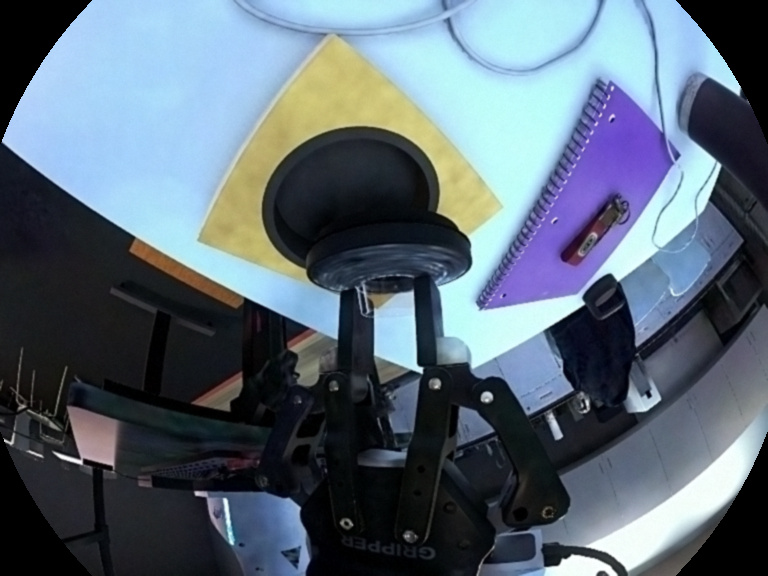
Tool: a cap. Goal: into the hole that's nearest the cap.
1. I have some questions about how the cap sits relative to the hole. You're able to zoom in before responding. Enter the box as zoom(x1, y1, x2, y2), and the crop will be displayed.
zoom(240, 40, 550, 350)
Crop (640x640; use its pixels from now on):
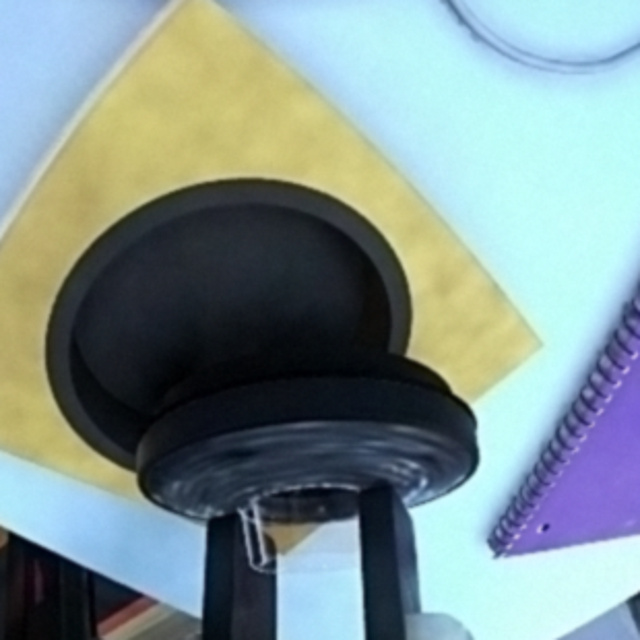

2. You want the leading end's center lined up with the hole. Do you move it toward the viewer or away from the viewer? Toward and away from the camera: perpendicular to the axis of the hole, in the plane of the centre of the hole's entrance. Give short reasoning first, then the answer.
Leading end at (305, 422), hole at (235, 357)
Gap along the axis ≈ 15.8 mm
Pushed straight in, it lands at (289, 380)
Its miss has a component of 39.1 px away from the viewer
Scale that way ≈ 3.15 px/mm
Offset = 39.1 / 3.15 = 12.4 mm
Answer: toward

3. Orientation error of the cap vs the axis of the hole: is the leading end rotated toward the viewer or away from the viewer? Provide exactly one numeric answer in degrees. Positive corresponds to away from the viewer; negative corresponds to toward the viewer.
-21

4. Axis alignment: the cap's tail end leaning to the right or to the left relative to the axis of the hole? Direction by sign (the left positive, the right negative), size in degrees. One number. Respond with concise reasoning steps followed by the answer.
Leading end at (305, 422)
30 mm back along its center line: (314, 548)
If it were straight, that would be at (343, 521)
The difference has a component of 35.4 px to the left
At about 4.77 px/mm, that's 35.4 / 4.77 = 7.4 mm
Its tail end leans asin(7.4 / 30) = 14° that way, so its leading end points to the right
Answer: 14
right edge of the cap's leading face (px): (452, 409)
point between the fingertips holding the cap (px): (315, 516)
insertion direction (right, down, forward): [-0.25, -0.76, 0.60]
